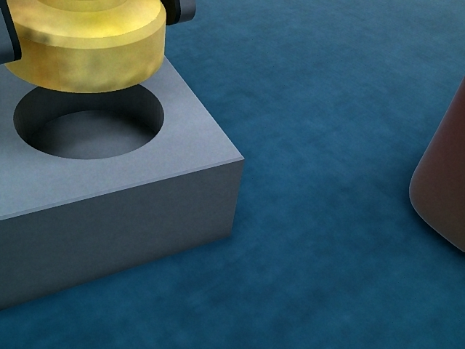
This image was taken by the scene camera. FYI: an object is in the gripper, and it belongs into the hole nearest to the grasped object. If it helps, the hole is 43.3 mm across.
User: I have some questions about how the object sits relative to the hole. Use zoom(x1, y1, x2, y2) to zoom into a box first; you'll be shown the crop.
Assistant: zoom(0, 0, 290, 290)
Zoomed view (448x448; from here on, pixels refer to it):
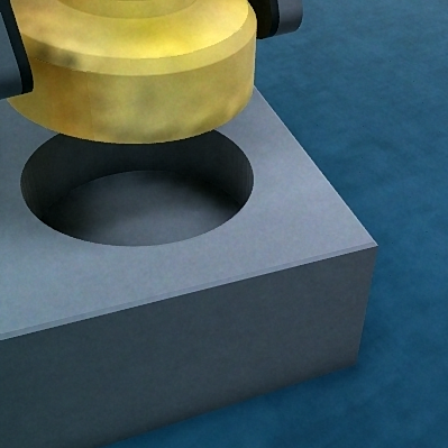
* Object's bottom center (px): (132, 78)
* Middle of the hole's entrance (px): (141, 173)
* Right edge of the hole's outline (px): (253, 167)
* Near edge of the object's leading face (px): (139, 150)
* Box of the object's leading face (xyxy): [0, 20, 253, 149]
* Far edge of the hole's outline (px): (136, 114)
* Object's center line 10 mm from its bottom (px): (129, 24)
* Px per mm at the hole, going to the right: 5.4
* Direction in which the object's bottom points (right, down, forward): [-0.16, 0.70, 0.69]
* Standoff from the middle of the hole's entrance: 20 mm
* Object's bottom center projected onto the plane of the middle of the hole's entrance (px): (141, 174)
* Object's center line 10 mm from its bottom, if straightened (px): (127, 23)

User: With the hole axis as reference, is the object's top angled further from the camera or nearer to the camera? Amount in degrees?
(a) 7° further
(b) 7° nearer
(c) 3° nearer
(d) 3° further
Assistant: c

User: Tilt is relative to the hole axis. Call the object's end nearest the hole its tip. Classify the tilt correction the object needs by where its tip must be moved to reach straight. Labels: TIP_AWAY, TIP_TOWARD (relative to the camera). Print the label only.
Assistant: TIP_TOWARD

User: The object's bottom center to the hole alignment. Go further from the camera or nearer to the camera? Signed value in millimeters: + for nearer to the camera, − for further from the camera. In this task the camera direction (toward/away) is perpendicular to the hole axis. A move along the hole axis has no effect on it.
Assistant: 0

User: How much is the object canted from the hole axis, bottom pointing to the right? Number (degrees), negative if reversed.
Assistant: -1

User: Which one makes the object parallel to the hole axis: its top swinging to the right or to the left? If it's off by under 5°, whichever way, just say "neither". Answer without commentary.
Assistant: neither
